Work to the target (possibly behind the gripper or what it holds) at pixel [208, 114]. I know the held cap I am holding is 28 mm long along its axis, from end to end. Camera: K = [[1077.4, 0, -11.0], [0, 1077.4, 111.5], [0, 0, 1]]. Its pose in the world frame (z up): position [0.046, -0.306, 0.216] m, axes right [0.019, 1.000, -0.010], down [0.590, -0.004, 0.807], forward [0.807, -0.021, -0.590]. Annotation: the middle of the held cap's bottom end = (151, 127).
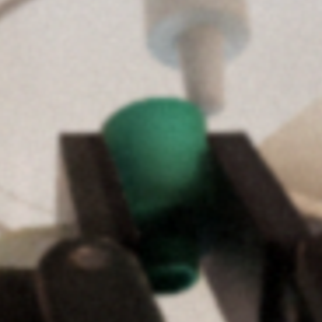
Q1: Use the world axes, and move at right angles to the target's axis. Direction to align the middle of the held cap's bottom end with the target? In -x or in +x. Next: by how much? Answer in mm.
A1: +x, 1 mm
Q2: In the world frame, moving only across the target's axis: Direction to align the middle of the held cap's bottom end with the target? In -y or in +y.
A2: +y
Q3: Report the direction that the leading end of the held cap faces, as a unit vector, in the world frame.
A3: [0.00, 0.00, -1.00]
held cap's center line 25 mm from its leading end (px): (164, 266)
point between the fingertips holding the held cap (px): (148, 189)
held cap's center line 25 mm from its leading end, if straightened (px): (164, 266)
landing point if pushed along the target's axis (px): (149, 112)
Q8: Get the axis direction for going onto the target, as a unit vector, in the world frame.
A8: [0.00, 0.00, -1.00]
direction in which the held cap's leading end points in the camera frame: [0.01, -0.81, 0.59]
